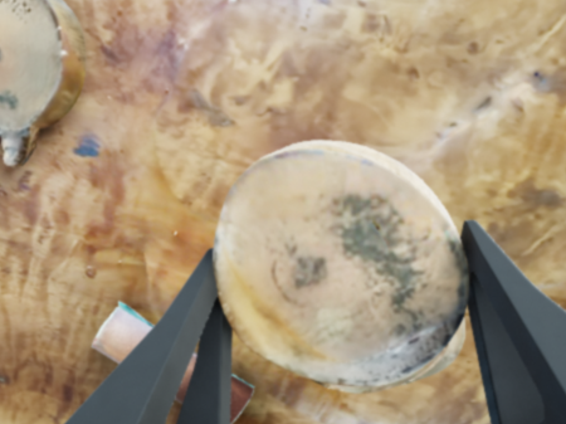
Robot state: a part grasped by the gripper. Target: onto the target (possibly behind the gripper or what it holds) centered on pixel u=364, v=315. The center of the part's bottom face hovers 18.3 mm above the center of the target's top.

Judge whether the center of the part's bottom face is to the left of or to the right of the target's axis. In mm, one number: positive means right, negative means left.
-5
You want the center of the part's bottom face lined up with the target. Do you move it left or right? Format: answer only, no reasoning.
Right
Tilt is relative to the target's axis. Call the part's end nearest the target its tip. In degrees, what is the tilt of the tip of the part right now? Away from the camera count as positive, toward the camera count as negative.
-3°
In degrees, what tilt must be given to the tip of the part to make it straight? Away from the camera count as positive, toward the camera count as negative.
+3°
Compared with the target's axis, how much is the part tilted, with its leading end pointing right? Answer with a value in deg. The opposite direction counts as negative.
-1
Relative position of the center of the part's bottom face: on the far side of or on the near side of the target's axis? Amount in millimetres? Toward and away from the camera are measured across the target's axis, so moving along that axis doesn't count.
Near side, 32 mm
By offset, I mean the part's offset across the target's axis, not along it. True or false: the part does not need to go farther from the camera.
False
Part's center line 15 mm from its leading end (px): [347, 267]
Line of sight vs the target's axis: 24°
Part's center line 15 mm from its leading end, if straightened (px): [346, 265]
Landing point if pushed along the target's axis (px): [347, 238]
